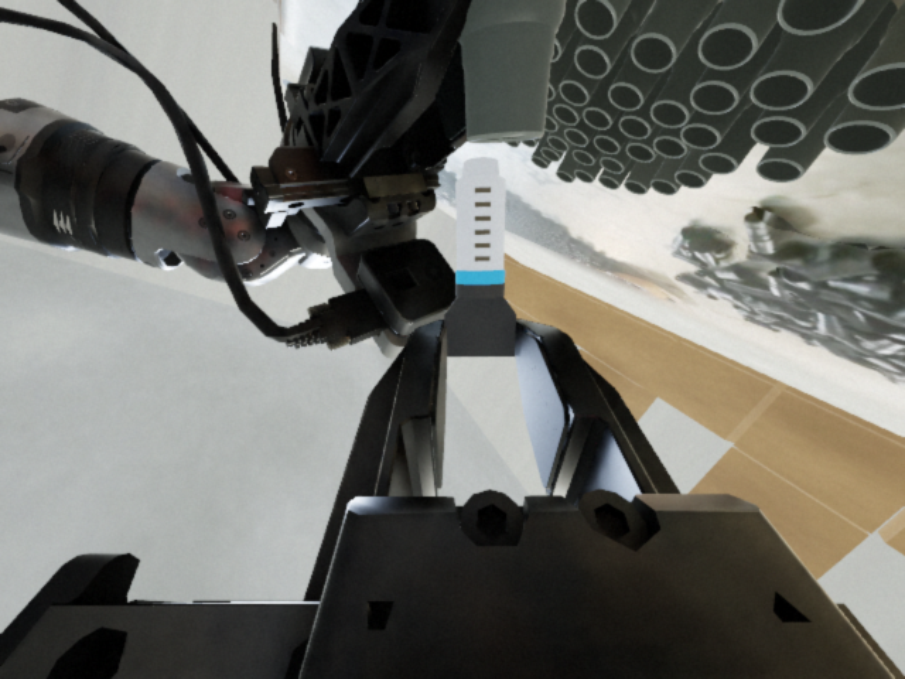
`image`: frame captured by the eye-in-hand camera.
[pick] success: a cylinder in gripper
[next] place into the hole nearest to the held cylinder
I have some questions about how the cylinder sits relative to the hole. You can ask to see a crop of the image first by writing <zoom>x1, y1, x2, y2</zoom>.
<zoom>350, 100, 630, 380</zoom>
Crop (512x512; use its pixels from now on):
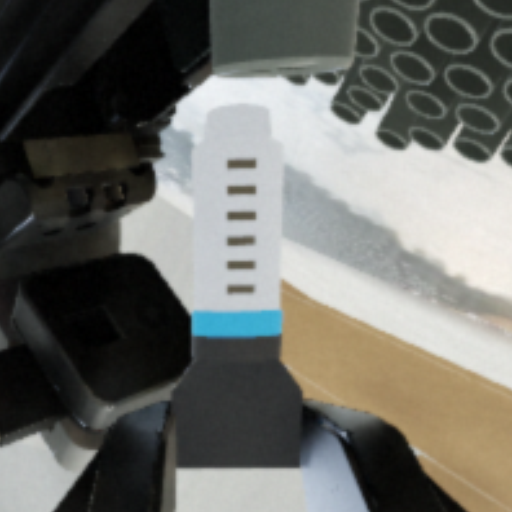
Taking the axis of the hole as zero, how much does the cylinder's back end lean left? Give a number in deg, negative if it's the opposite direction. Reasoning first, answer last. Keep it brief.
Leading end at (238, 113)
50 mm back along its center line: (236, 422)
If it were straight, that would be at (240, 402)
The difference has a component of 2.1 px left
At about 5.28 px/mm, that's 2.1 / 5.28 = 0.4 mm
Its back end leans asin(0.4 / 50) = 0° that way
Answer: 0
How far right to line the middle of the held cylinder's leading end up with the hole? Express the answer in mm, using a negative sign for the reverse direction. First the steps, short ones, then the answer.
Leading end at (238, 113), hole at (281, 71)
Gap along the axis ≈ 5.2 mm
Pushed straight in, it lands at (237, 74)
Its miss has a component of 43.8 px left
Scale that way ≈ 6.65 px/mm
Offset = 43.8 / 6.65 = 6.6 mm
Answer: 6.6
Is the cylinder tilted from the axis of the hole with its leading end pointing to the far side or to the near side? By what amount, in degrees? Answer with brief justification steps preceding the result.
If it were straight, the cylinder would be seen about 89° from end-on
It's seen about 75° from end-on
Its back end leans 89 - 75 = 14° to the near side, so its leading end points to the far side
Answer: far side, 14 deg
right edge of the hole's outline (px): (344, 66)
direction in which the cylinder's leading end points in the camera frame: [-0.02, -0.96, -0.26]
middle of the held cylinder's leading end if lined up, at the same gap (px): (280, 110)
